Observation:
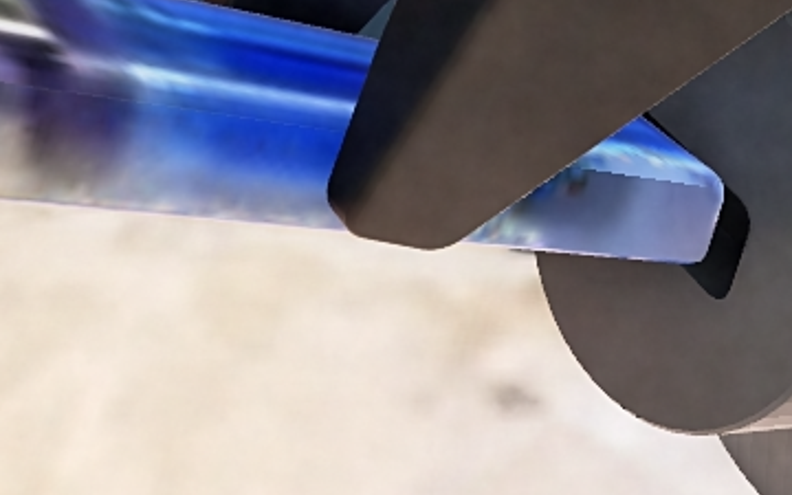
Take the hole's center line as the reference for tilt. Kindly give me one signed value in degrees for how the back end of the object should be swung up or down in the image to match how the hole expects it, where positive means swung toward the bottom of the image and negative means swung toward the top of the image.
+3°

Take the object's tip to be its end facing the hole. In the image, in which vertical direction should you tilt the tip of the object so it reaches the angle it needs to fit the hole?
Up

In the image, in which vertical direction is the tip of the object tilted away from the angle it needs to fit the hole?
Down

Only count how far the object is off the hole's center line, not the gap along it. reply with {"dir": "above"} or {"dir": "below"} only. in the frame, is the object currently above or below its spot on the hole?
{"dir": "above"}

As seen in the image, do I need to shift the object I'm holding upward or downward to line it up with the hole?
downward

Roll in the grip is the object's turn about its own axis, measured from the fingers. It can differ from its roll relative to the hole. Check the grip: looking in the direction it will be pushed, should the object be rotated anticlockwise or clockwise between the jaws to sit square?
It should be rotated clockwise between the jaws.

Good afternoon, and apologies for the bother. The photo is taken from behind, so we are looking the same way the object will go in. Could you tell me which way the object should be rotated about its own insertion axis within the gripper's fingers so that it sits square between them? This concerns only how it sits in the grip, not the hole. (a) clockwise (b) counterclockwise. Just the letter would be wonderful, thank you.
a

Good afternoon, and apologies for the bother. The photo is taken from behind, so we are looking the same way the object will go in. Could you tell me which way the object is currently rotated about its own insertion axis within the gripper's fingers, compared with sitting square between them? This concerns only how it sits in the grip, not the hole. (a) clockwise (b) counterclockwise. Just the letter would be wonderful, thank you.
b

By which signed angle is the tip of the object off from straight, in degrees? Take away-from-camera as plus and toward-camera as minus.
+4°

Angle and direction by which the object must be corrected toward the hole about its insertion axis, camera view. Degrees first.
4° clockwise

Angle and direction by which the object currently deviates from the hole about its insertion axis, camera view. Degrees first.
4° counterclockwise
